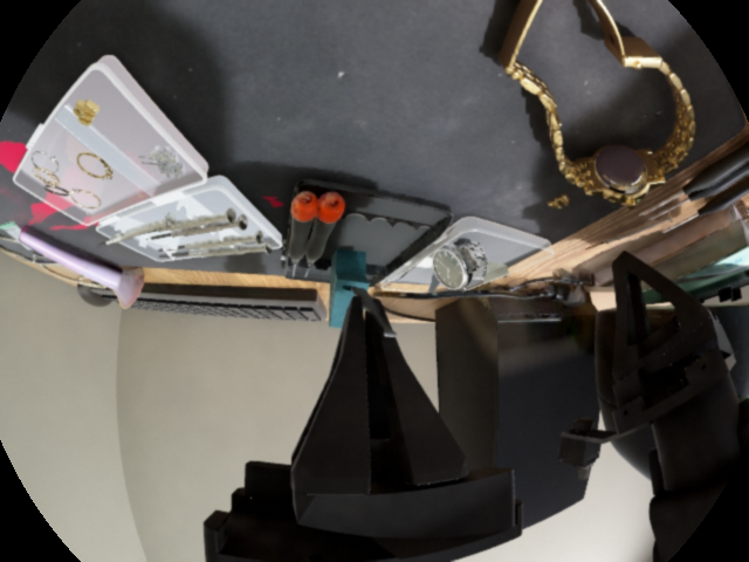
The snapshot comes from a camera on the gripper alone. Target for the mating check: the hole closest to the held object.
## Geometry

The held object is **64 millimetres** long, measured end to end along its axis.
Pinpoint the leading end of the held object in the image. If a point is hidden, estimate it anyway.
(357, 288)

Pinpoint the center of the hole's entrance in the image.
(349, 288)

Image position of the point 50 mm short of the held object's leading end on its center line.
(380, 320)

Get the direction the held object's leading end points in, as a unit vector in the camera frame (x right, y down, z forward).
[-0.21, -0.19, 0.96]

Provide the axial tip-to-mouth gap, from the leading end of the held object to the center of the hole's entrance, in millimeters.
14.9 mm

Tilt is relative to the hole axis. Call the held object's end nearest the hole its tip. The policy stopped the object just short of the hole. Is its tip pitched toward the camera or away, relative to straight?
Its tip is pitched away from the camera.

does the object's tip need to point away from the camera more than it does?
no

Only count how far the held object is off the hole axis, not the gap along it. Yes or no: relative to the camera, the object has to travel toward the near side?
No

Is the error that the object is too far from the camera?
No

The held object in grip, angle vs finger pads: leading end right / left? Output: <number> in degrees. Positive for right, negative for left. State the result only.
0.1

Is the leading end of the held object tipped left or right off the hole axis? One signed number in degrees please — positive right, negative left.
-3.5
